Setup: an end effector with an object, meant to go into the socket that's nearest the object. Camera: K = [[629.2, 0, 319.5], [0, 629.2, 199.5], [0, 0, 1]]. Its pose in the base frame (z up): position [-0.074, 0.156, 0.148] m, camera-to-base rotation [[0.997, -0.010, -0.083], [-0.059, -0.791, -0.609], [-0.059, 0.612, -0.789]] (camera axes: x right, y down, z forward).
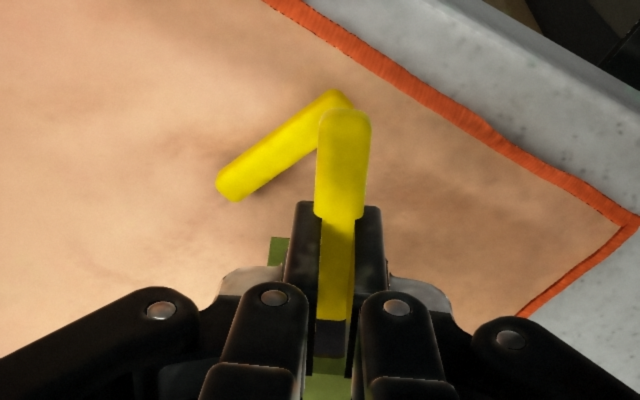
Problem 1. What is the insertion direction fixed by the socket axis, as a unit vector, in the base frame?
[-0.10, -0.96, -0.27]
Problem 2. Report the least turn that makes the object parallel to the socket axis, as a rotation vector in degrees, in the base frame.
[23, -2, 0]
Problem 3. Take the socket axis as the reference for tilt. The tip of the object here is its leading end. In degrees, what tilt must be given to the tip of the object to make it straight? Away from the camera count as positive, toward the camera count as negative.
+23°
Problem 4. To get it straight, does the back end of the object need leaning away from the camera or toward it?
Toward the camera
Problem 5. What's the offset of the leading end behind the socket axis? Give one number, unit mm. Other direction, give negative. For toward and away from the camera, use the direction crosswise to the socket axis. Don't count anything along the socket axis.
0.1
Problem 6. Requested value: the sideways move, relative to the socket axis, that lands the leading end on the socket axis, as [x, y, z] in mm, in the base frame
[-0.2, 0.0, 0.1]
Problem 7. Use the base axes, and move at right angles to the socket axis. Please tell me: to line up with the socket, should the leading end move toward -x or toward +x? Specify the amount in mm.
-x, 0.2 mm
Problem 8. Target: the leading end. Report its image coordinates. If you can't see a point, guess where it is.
(329,313)
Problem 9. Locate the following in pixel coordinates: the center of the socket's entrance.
(327,334)
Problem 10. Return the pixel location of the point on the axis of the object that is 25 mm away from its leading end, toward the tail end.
(336,231)
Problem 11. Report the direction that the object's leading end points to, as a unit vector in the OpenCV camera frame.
[-0.06, 0.86, 0.51]
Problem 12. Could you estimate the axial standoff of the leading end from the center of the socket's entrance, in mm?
12.8 mm
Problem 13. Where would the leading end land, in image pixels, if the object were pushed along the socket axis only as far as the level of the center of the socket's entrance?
(327,334)
